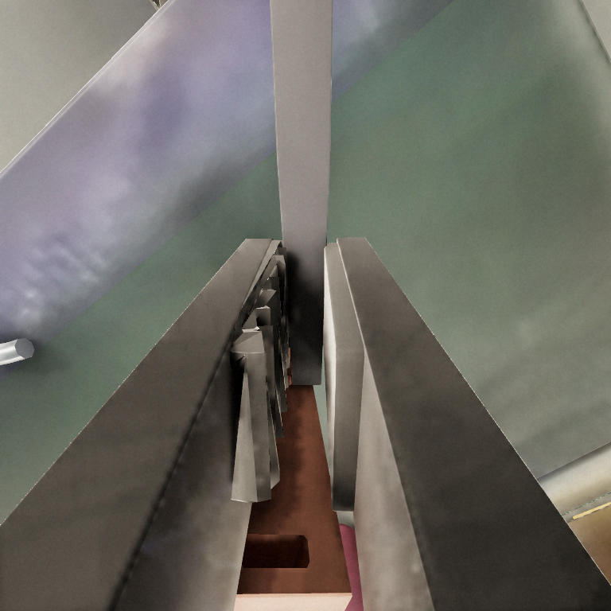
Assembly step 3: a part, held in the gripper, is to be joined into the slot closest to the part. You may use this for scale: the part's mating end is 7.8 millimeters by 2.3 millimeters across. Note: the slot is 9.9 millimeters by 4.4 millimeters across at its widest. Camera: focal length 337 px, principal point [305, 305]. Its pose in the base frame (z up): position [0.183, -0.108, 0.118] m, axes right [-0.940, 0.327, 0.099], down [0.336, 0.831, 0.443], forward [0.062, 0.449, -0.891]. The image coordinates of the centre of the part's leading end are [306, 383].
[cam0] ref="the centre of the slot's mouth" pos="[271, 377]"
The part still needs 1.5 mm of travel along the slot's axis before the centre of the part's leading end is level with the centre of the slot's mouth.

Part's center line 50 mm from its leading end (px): [305, 163]
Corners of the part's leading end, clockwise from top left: [292, 381], [321, 381], [321, 385], [291, 385]
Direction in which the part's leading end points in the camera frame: [0.01, 0.98, 0.20]
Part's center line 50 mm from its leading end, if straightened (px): [365, 165]
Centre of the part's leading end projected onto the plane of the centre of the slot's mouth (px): [305, 388]
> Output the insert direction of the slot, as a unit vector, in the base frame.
[0.52, 0.85, 0.00]
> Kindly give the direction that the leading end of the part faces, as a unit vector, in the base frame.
[0.33, 0.91, 0.25]
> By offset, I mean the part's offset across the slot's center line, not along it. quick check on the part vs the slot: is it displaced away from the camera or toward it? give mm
toward the camera, 0.9 mm
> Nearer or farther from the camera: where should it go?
farther
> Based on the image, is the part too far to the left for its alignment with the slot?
No
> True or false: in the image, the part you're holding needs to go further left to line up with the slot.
True
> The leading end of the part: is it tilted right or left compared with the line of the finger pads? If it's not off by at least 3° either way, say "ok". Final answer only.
ok
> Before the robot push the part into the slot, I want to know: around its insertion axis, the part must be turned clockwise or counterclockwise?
Counterclockwise
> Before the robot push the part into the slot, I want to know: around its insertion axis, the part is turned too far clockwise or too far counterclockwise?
Too far clockwise
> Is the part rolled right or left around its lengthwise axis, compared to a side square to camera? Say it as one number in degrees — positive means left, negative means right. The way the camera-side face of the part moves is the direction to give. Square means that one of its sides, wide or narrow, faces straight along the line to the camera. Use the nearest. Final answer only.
0.4
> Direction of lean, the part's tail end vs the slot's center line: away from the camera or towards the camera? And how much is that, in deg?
Away, 12.4°
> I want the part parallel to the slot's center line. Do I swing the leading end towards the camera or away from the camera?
Away
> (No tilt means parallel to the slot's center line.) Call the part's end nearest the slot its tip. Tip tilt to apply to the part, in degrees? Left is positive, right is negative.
+13.7°
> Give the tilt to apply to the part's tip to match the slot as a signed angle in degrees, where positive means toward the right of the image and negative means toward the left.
-13.7°
